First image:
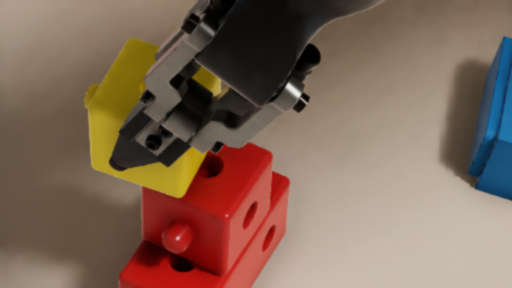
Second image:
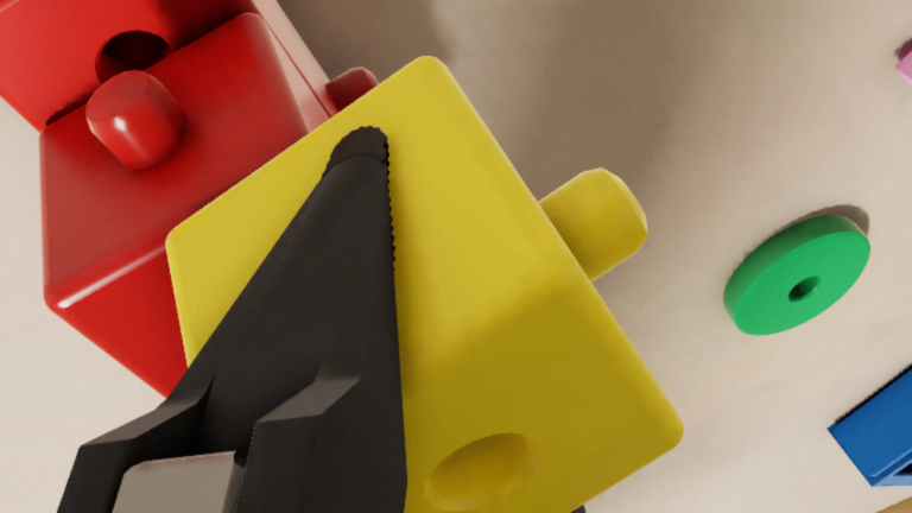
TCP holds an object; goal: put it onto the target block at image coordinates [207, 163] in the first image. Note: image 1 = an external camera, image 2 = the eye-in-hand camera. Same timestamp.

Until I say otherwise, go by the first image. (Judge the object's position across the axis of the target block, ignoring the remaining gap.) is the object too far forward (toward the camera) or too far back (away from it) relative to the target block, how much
too far back, 5.0 mm
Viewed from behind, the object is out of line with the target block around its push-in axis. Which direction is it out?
Counterclockwise
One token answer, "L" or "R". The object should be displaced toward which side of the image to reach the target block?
R
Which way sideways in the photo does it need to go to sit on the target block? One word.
right
